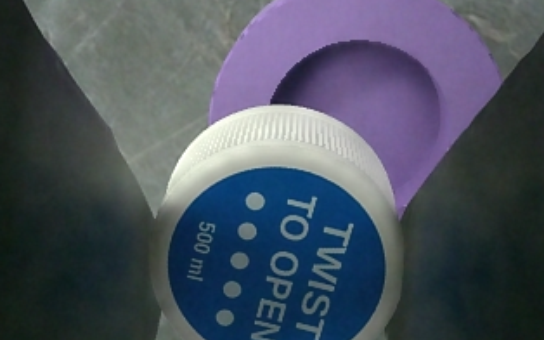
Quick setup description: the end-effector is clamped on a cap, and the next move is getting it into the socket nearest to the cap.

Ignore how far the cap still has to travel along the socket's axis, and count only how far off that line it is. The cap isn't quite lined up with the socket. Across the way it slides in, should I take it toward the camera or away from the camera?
toward
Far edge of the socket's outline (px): (364, 218)
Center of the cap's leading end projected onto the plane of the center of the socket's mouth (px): (284, 144)

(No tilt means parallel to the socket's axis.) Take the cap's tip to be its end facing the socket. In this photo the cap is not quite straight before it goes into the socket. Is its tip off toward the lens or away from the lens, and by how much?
Toward the lens, 2°

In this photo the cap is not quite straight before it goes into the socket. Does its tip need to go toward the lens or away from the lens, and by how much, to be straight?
Away from the lens, 2°
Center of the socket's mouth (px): (357, 131)
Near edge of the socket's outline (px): (349, 40)

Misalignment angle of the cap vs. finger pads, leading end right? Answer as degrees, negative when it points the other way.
0
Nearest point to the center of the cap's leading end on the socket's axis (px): (376, 199)
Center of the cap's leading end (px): (279, 214)
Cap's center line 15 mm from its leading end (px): (276, 267)
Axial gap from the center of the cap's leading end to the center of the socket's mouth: 34.5 mm
